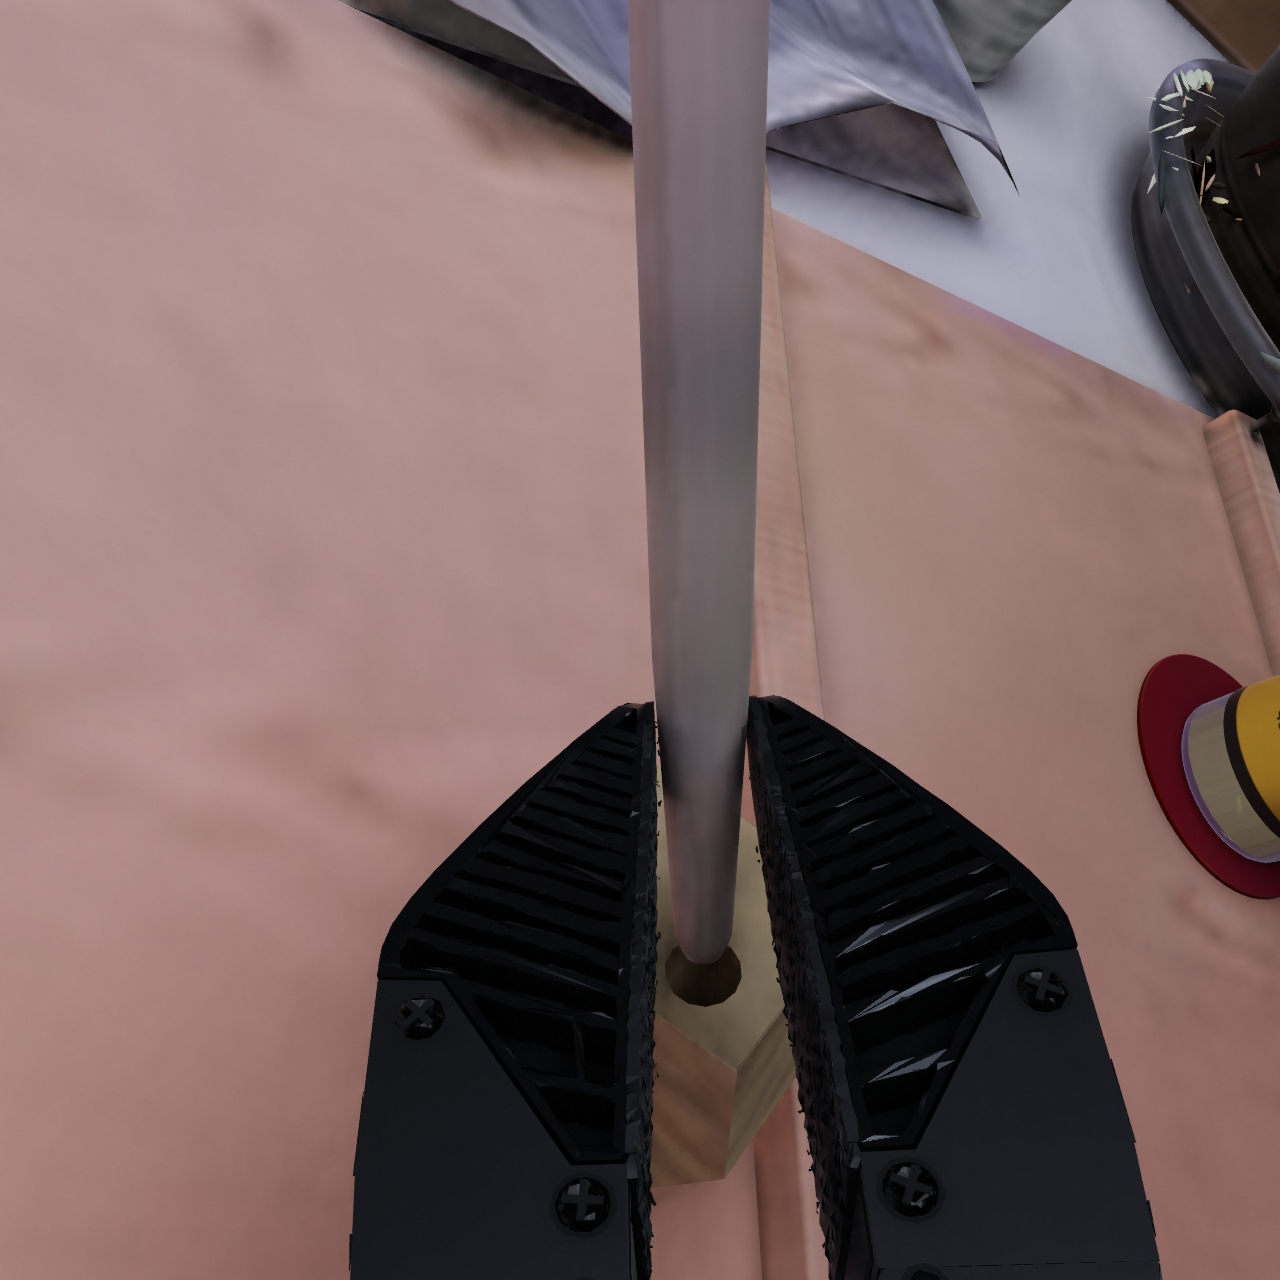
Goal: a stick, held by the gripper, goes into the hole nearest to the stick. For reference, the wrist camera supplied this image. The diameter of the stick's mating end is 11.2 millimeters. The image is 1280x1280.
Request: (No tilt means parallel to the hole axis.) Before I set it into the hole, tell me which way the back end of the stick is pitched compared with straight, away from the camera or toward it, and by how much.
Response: Away from the camera by 8°
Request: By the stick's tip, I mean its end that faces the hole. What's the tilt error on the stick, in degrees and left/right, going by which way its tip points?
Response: 2° right
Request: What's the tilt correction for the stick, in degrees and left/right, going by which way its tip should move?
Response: 2° left
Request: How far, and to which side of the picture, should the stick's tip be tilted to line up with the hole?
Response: 2° to the left
